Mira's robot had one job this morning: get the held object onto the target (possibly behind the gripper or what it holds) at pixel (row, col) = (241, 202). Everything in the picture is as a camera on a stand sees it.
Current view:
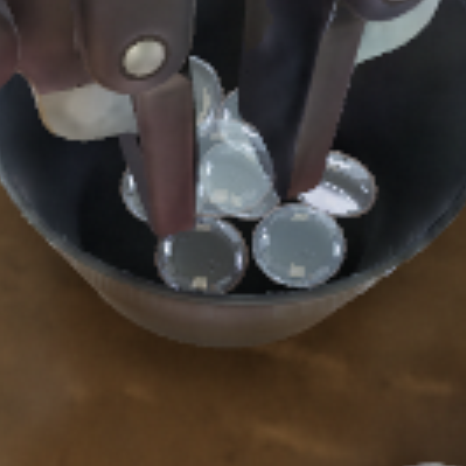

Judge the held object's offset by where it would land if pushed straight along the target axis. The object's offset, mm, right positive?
2 mm

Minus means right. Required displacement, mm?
2 mm
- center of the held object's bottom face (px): [219, 180]
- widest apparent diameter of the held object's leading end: 104 px
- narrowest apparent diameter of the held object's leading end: 80 px
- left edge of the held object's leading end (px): [167, 178]
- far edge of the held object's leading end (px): [222, 141]
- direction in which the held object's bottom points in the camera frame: [0.10, 0.50, 0.86]
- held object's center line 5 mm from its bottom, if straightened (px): [220, 162]
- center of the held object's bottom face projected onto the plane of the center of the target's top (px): [212, 247]
